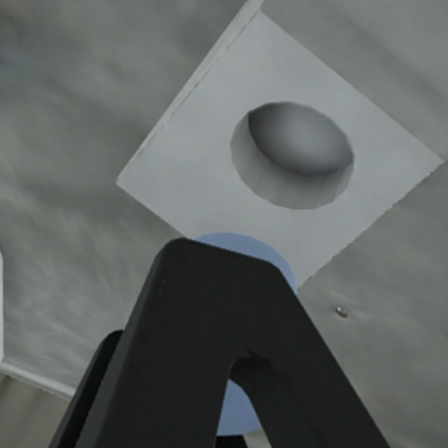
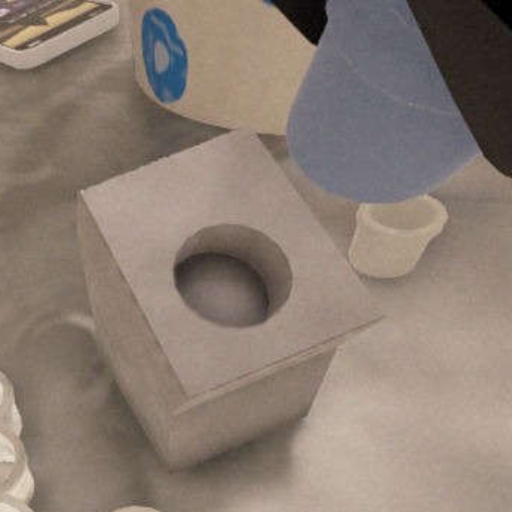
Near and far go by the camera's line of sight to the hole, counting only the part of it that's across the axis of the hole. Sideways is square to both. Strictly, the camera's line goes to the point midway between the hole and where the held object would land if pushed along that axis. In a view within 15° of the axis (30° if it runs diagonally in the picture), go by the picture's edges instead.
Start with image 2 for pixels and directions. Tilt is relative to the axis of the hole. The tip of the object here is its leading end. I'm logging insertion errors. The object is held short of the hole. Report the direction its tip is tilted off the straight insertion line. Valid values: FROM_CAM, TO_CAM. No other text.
FROM_CAM
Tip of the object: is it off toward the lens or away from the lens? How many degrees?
Away from the lens, 6°
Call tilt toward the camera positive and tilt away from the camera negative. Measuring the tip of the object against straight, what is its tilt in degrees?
-6°
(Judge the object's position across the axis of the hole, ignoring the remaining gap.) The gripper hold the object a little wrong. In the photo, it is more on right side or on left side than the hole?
Right side
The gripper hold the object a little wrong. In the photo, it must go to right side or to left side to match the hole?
Left side
